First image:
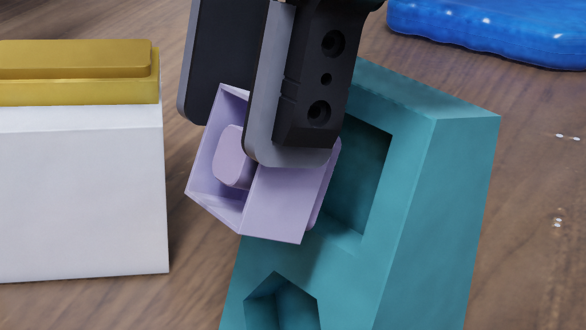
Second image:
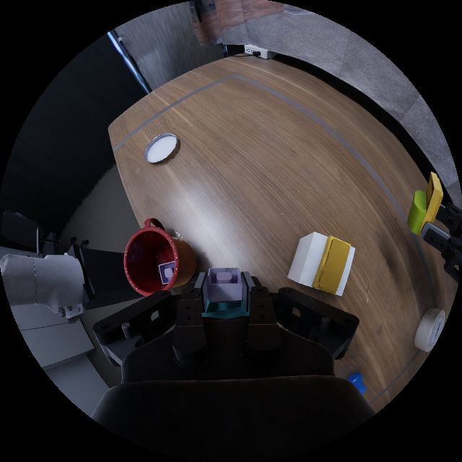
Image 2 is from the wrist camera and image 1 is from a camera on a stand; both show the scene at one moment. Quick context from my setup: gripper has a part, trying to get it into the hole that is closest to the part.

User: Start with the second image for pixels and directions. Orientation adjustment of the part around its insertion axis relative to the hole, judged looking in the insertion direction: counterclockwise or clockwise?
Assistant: clockwise
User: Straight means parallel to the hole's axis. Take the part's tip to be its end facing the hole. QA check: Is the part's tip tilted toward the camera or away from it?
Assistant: The tip is tilted 13.1° away from the camera.
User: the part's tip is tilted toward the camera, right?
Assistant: no
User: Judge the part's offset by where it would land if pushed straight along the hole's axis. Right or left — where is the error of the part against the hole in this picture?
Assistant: Right
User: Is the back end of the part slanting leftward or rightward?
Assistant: It slants rightward.
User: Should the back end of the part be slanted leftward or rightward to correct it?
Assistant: It should be slanted leftward.
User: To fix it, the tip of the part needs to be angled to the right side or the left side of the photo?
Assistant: It needs to be angled to the right side.
